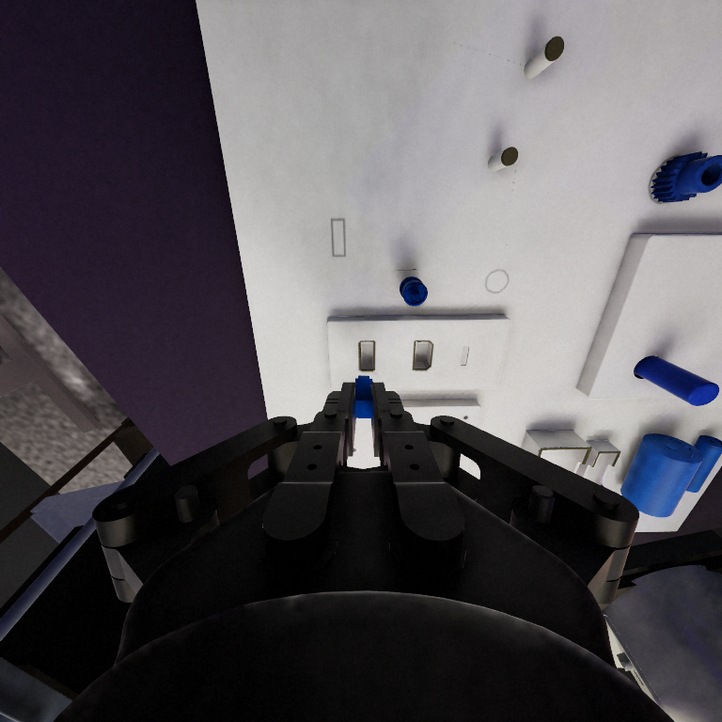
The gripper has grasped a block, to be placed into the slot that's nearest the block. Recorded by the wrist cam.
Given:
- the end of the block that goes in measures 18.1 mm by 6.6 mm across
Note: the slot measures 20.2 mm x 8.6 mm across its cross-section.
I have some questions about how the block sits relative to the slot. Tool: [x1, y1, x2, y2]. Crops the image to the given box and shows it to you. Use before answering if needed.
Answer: [340, 320, 450, 430]
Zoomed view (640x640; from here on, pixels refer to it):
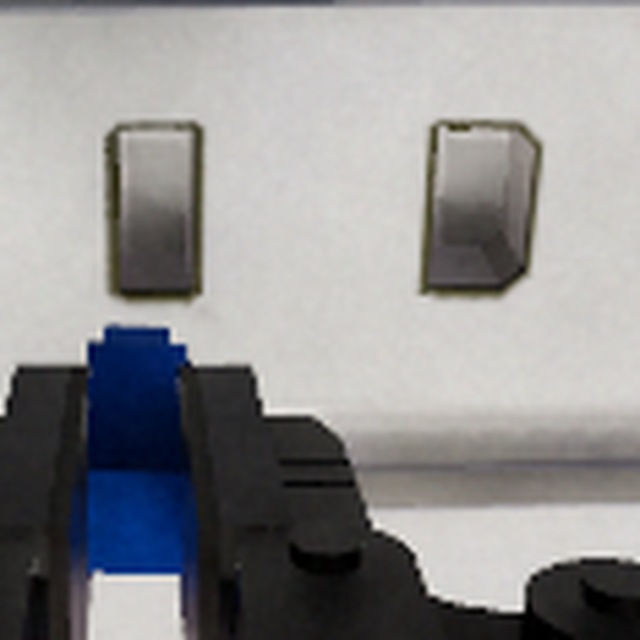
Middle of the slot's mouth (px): (156, 213)
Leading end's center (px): (137, 408)
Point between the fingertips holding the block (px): (134, 494)
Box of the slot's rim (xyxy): [117, 130, 194, 294]
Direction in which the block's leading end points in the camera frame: [0.00, -0.28, 0.96]
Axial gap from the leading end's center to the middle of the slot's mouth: 29.8 mm
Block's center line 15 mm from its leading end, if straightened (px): (142, 492)
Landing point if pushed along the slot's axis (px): (130, 275)
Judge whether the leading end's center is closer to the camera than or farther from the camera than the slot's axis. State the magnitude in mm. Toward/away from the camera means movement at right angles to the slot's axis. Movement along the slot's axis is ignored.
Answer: 7.6 mm farther
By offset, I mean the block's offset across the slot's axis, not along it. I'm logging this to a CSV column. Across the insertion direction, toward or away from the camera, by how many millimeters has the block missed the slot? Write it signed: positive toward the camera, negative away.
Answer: -7.6
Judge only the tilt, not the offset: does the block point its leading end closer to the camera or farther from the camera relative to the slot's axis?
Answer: Farther
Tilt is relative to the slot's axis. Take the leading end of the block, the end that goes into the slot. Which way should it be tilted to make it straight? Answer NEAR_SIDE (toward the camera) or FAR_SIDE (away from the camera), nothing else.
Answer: NEAR_SIDE
